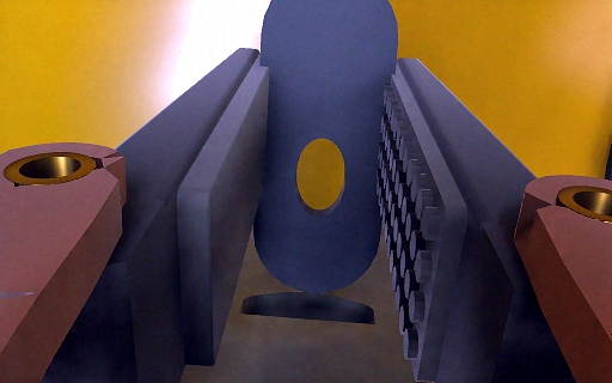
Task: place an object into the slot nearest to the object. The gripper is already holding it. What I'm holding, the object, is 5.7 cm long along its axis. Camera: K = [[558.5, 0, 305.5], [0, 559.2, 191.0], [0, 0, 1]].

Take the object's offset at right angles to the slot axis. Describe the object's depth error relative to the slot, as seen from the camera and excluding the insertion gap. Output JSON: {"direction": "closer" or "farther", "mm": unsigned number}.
{"direction": "closer", "mm": 9.4}
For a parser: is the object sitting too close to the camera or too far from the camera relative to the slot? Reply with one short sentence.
It is too close to the camera.
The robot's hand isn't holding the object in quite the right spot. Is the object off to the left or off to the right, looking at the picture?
It's off to the right.
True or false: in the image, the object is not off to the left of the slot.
True
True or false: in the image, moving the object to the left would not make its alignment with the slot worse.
True
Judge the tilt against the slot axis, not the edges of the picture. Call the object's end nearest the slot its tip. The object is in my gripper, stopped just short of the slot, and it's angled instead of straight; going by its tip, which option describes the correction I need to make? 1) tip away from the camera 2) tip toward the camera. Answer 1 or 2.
1
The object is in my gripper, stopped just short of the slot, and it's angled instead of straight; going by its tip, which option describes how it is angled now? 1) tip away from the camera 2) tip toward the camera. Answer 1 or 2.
2
